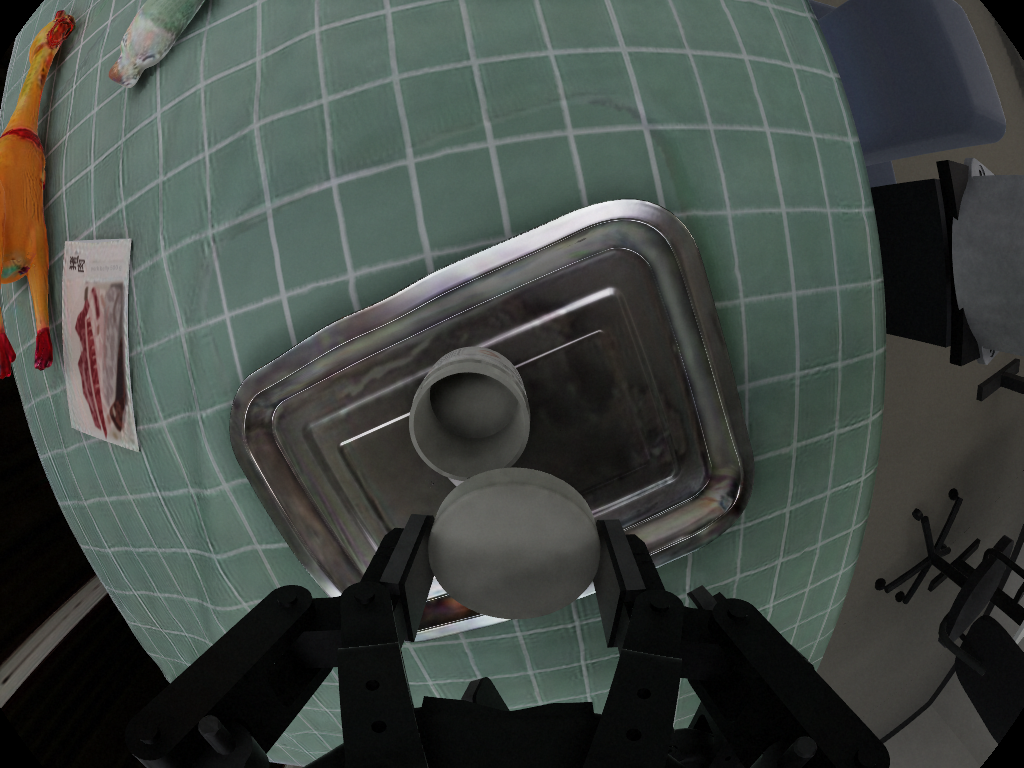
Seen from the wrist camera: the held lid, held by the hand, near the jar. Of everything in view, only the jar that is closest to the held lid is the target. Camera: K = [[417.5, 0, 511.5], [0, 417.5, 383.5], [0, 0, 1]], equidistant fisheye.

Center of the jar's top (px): (468, 427)
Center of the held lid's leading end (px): (514, 539)
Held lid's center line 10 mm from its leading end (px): (514, 558)
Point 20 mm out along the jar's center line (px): (465, 447)
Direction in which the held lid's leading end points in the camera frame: [0.03, -0.24, 0.97]
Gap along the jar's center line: 34.6 mm
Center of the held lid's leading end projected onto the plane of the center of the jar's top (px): (510, 490)
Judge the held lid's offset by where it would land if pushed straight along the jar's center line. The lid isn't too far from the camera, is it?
Yes, it is.
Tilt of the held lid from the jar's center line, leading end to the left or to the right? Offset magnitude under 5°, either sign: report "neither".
neither
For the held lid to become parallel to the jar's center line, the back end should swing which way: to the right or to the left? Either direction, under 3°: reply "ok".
Right
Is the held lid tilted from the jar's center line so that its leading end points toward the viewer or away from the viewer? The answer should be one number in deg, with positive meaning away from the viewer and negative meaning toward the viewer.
0
